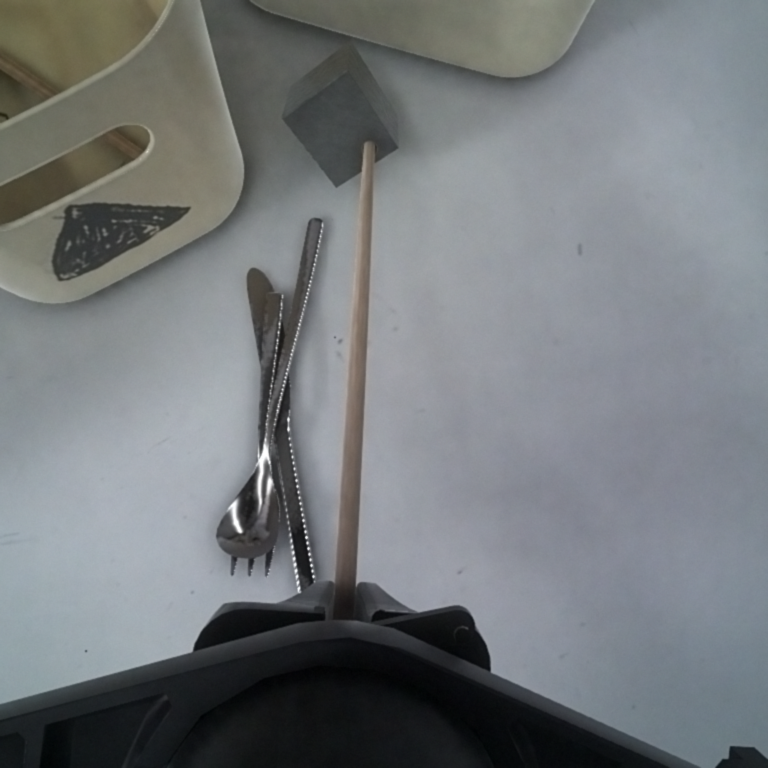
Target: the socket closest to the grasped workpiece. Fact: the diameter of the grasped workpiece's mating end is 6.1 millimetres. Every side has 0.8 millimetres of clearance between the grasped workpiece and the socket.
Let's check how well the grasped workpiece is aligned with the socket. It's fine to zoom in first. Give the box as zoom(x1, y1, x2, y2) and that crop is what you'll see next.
zoom(310, 100, 410, 200)
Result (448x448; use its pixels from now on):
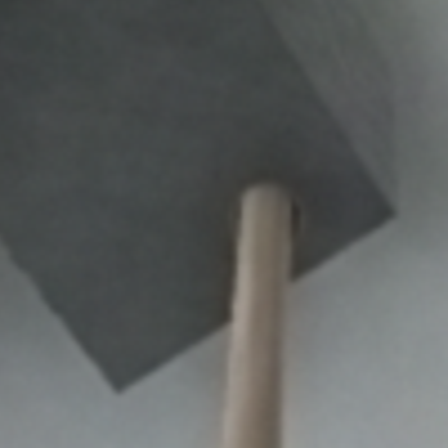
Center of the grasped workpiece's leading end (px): [267, 201]
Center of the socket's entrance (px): [267, 219]
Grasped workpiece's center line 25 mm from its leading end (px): [258, 355]
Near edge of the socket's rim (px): [269, 187]
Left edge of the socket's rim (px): [235, 218]
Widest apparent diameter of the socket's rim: 66 px
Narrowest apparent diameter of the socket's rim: 64 px
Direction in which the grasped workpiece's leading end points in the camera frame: [0.03, -0.88, 0.47]
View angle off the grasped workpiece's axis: 39°
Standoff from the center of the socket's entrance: 3.7 mm
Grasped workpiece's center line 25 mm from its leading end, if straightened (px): [262, 308]
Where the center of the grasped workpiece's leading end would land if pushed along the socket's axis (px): [267, 186]
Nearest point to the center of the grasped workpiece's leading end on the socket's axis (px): [267, 235]
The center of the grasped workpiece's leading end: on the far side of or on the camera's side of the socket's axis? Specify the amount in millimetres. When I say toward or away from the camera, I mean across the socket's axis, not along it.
Camera's side, 4.0 mm
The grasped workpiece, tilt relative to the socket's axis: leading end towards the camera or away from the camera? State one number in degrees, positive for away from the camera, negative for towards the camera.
-13
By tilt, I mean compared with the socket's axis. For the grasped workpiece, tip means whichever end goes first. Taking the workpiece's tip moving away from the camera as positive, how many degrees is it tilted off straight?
-13°
